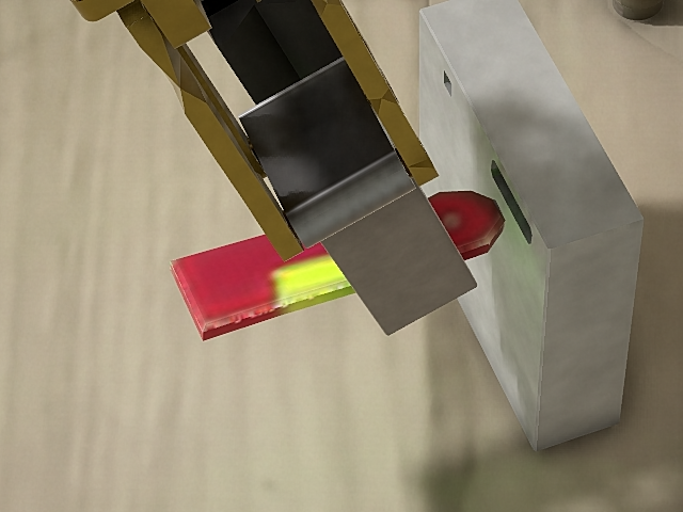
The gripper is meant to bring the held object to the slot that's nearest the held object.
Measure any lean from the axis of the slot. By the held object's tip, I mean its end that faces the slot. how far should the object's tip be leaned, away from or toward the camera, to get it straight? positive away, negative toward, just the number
-2.7°
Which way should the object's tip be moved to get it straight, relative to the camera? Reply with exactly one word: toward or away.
toward
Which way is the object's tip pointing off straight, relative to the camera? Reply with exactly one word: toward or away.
away
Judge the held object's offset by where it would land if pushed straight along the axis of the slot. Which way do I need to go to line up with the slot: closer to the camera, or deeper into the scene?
Deeper into the scene.
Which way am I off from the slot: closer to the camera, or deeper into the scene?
Closer to the camera.
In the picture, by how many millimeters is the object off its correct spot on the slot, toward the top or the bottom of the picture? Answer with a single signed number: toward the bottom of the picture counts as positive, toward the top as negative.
+2 mm
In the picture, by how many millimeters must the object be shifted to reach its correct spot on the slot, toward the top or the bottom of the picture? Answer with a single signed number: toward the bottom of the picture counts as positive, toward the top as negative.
-2 mm
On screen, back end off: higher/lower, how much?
Higher, 1.7°
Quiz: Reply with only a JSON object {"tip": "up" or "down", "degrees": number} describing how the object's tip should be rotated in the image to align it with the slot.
{"tip": "up", "degrees": 1.7}
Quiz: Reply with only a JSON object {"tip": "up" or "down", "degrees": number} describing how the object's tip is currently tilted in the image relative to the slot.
{"tip": "down", "degrees": 1.7}
